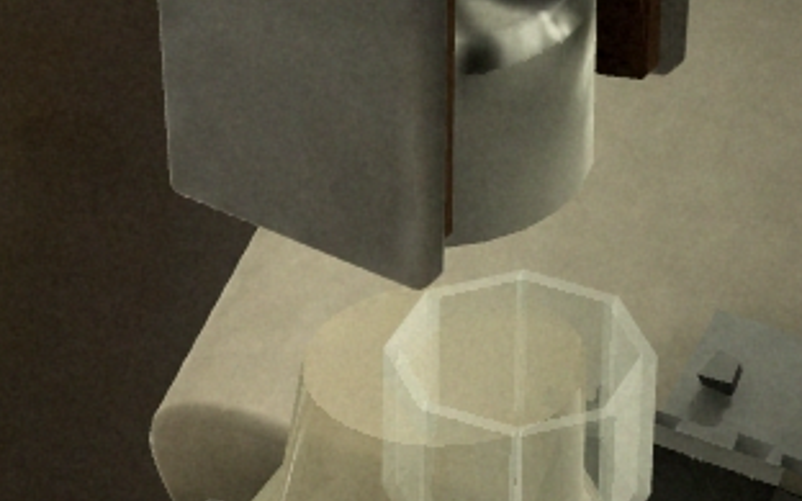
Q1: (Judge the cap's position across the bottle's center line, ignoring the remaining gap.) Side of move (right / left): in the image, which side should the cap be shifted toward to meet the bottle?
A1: Right
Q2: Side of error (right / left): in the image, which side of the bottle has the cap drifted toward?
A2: Left
